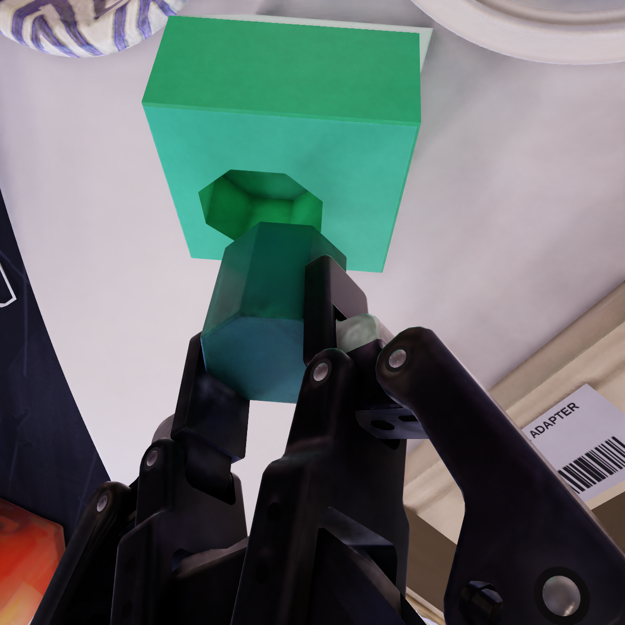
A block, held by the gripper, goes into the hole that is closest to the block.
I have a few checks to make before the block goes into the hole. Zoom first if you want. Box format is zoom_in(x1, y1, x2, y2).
zoom_in(130, 120, 450, 440)
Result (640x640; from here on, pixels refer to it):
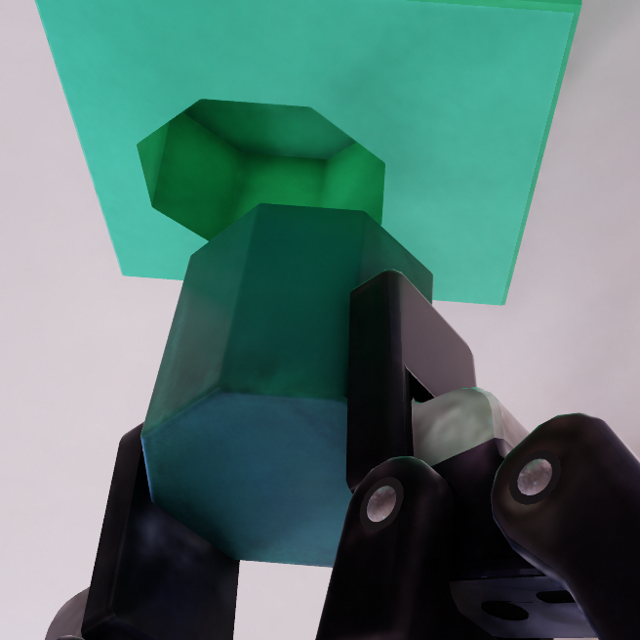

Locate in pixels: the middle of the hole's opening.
[263, 186]

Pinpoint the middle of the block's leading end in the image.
[311, 300]

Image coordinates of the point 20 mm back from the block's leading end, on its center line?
[298, 388]

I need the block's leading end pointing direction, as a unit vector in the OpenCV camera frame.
[0.07, -0.72, 0.69]

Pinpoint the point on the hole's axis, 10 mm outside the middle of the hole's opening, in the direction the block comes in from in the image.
[256, 234]

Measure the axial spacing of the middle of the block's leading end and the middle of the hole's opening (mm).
18.9

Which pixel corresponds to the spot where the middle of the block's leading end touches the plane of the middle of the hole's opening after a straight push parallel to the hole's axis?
[322, 207]

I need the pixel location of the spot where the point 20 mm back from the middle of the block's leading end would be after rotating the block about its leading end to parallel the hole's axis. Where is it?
[298, 409]

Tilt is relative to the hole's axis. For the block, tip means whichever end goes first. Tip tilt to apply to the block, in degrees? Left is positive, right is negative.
+2°

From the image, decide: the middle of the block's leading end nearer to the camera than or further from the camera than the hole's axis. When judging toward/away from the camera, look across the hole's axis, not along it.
further

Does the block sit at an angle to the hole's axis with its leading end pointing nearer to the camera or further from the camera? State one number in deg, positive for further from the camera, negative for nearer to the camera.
16
